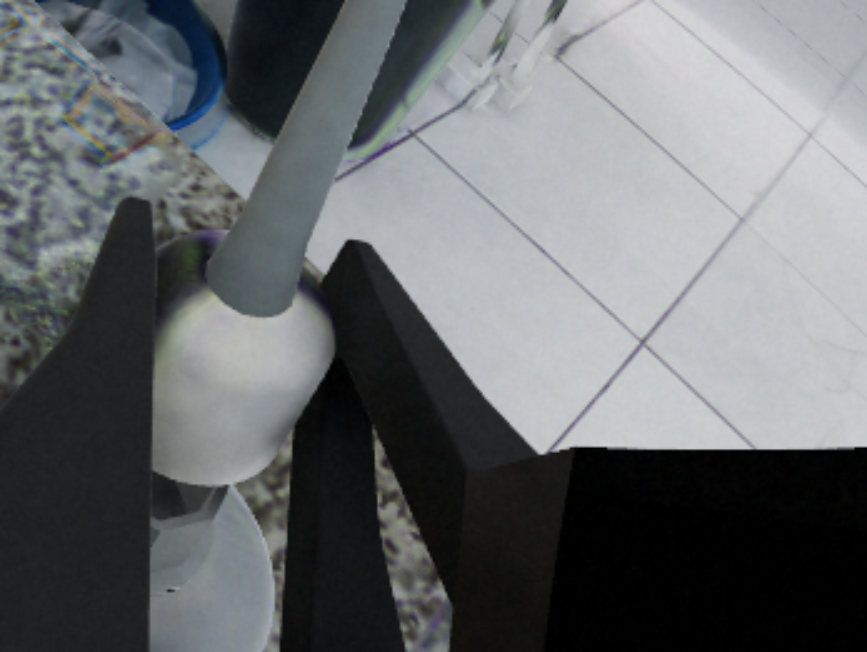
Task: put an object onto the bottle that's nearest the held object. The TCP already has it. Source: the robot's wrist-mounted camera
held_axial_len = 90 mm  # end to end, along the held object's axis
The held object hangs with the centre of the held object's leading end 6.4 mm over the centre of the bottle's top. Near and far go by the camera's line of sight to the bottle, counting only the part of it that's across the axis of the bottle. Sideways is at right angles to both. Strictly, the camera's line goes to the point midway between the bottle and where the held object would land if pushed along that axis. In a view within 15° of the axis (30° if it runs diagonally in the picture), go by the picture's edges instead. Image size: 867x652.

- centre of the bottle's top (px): (160, 461)
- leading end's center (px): (192, 403)
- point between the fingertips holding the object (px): (232, 254)
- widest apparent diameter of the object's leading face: 197 px
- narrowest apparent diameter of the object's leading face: 147 px
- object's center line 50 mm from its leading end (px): (341, 99)
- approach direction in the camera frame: [-0.34, 0.66, 0.67]
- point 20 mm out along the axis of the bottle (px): (206, 376)
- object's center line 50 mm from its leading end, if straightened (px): (343, 124)
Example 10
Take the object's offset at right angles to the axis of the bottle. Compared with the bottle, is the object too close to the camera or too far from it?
Too far
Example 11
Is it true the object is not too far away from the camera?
No
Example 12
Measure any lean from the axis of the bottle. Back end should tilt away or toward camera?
toward
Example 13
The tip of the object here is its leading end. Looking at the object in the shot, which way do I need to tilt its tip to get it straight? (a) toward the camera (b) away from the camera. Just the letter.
b
